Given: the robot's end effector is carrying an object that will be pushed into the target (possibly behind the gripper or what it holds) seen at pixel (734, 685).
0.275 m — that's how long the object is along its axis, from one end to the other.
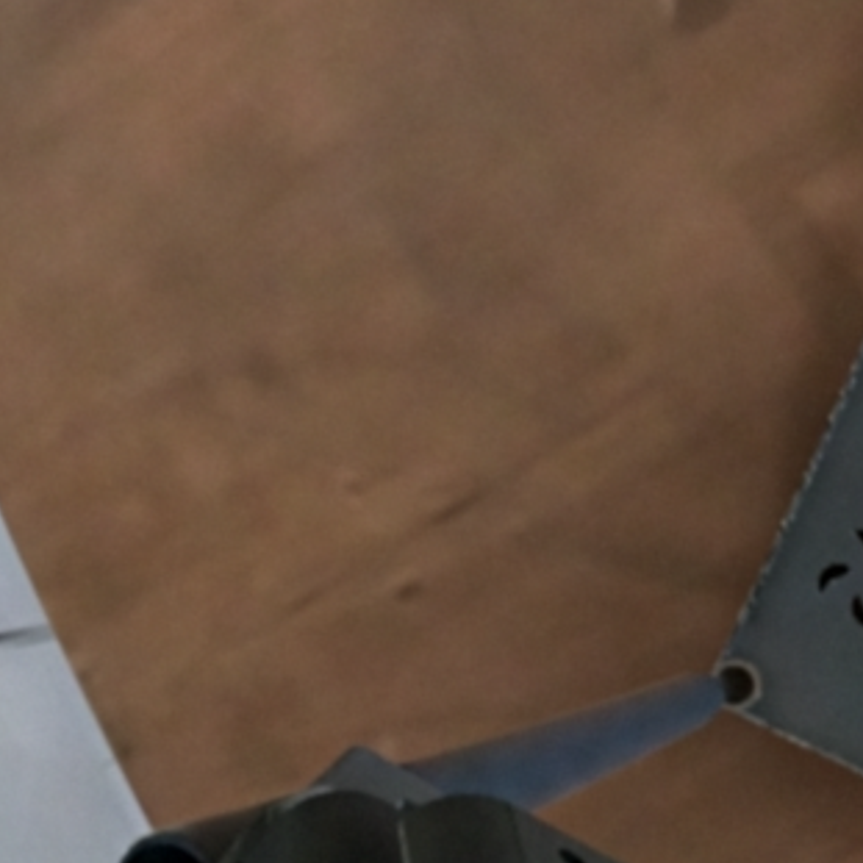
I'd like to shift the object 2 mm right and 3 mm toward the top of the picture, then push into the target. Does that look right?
No. That move goes the wrong way. Swing the object's rear end 6° toward the bottom of the picture, pivoting on its leading end. Shift the object 2 mm right and 3 mm toward the bottom of the picture. Then push it straight in.
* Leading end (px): [703, 694]
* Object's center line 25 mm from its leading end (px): [684, 703]
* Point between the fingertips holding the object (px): [348, 823]
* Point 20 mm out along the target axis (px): [720, 698]
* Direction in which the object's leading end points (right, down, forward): [0.29, 0.23, 0.93]
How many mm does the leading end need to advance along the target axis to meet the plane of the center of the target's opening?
Can't tell exactly at this size: about 8 to 53 mm. A closer look would settle it.
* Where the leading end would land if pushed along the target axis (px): [727, 674]
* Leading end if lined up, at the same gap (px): [710, 706]
